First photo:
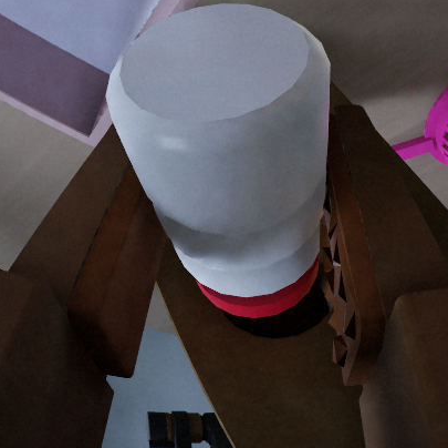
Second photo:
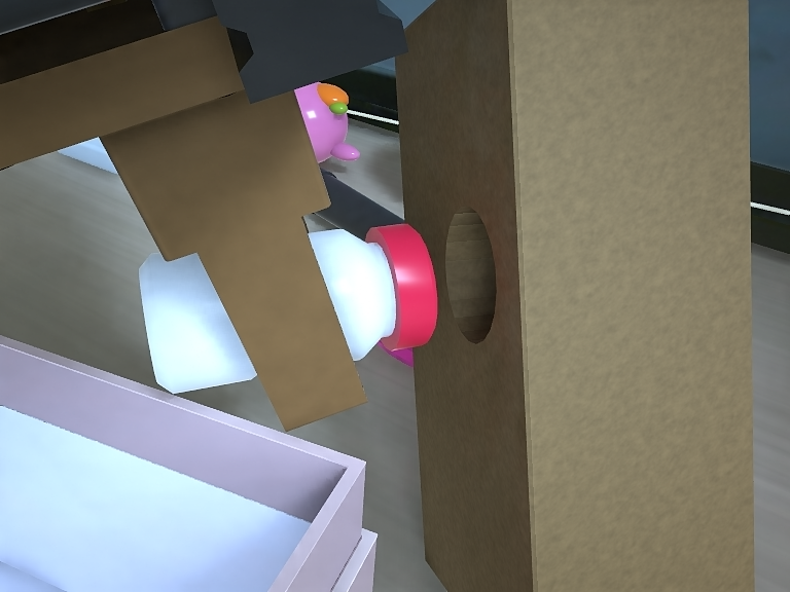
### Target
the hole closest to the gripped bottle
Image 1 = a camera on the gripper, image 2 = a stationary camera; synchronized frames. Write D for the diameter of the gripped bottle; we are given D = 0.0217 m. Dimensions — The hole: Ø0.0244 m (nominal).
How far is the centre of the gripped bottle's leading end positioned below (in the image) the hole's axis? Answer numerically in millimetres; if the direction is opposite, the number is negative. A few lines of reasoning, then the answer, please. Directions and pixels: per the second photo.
Leading end at (417, 283), hole at (468, 275)
Gap along the axis ≈ 10.6 mm
Pushed straight in, it lands at (475, 278)
Its miss has a component of 3.9 px toward the bottom of the picture
Scale that way ≈ 5.67 px/mm
Offset = 3.9 / 5.67 = 0.7 mm
Answer: 0.7

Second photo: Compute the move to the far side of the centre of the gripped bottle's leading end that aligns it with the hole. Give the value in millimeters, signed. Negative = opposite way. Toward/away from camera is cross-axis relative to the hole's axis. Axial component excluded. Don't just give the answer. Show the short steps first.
The second photo: leading end at (417, 283), hole at (468, 275)
The first photo: leading end at (256, 262), hole at (275, 277)
Let g be the gap along the axis, d the offset away from the second photo's camera, and s the offset downward in the second photo
s ≈ 0.7 mm
In the second photo it looks 8.8 mm out along the axis: 0.93 g + 0.36 d = 8.8
In the first photo it looks -3.1 mm across the axis (right is positive): 0.85 d - 0.52 s = -3.1
Solving: g = 10.7 mm, d = -3.2 mm
Answer: 3.2

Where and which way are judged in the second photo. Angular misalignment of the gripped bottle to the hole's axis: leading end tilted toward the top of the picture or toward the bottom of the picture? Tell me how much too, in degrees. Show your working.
Leading end at (417, 283)
30 mm back along its center line: (240, 311)
If it were straight, that would be at (238, 299)
The difference has a component of 11.9 px toward the bottom of the picture
At about 6.26 px/mm, that's 11.9 / 6.26 = 1.9 mm
Its tail end leans asin(1.9 / 30) = 4° that way, so its leading end points toward the top of the picture
Answer: up, 4°

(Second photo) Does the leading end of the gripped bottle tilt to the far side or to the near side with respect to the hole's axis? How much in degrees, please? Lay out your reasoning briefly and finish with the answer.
If it were straight, the gripped bottle would be seen about 73° from end-on
It's seen about 72° from end-on
Its tail end leans 73 - 72 = 1° to the near side, so its leading end points to the far side
Answer: far side, 1°
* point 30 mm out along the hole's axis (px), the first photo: (272, 199)
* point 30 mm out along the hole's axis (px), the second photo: (301, 289)
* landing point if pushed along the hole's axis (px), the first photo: (259, 283)

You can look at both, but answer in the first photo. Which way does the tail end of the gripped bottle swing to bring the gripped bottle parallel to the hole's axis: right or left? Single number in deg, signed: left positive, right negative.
-3

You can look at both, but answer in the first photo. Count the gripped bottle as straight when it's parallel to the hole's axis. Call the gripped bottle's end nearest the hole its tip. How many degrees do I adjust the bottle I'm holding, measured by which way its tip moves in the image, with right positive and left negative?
-3°

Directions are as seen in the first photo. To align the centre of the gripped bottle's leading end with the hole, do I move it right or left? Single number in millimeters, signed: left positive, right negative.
-3.1

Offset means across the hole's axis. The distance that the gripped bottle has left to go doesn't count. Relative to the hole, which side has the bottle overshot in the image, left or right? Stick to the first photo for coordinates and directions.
Left
